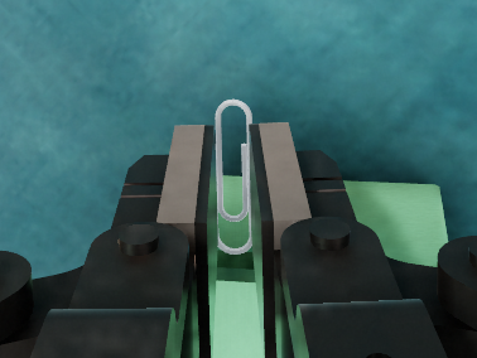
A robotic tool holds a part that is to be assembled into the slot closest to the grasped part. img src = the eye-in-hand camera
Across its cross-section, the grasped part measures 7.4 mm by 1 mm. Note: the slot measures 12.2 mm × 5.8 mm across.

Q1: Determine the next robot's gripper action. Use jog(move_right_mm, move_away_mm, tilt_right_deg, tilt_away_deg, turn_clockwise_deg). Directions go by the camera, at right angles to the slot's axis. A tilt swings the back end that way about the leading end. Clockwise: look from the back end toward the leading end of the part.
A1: jog(0.2, -0.2, 0, 1, 2)
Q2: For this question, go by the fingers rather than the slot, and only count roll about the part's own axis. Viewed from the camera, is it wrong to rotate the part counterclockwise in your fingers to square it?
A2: No
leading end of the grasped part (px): (234, 254)
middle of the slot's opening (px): (235, 259)
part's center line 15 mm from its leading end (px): (232, 171)
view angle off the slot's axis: 62 degrees
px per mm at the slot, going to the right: 5.7
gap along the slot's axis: 1 mm
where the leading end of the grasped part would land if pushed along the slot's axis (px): (234, 259)
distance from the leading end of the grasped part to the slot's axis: 0 mm
